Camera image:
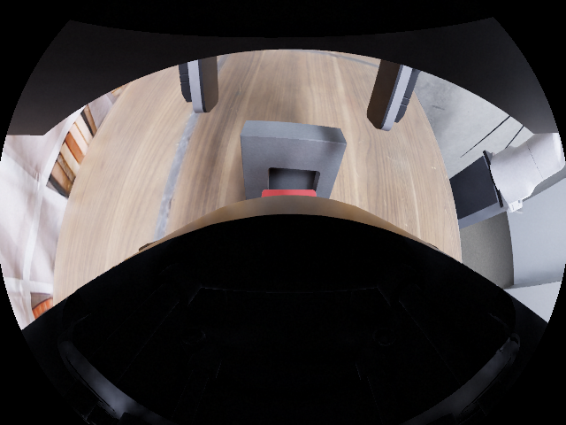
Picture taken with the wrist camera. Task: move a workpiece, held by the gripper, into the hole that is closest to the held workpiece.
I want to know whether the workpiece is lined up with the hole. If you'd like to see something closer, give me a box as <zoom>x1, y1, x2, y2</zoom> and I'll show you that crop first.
<zoom>240, 150, 350, 260</zoom>
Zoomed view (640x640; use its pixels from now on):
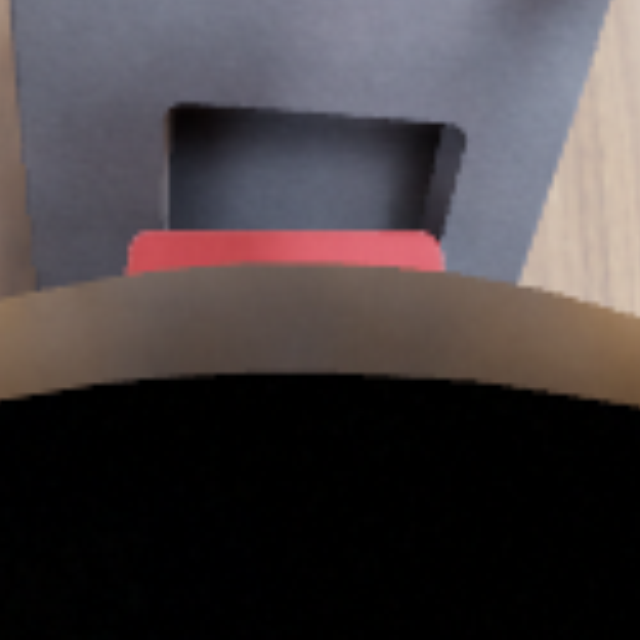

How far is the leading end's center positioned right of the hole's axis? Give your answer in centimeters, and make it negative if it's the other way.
-0.29

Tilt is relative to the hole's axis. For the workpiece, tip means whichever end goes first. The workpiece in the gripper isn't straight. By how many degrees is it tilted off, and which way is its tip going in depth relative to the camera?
4°, tip toward the camera

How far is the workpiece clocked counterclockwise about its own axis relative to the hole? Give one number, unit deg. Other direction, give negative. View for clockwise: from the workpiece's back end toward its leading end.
4
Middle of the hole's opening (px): (303, 223)
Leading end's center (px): (284, 315)
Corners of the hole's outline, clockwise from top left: (163, 102), (470, 126), (418, 325), (160, 308)
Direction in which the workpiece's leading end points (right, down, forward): [0.02, -0.82, 0.57]
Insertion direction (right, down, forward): [0.03, -0.78, 0.63]
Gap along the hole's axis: 1.98 cm
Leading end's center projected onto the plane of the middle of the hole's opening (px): (285, 221)
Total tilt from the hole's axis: 4°
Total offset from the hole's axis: 0.29 cm
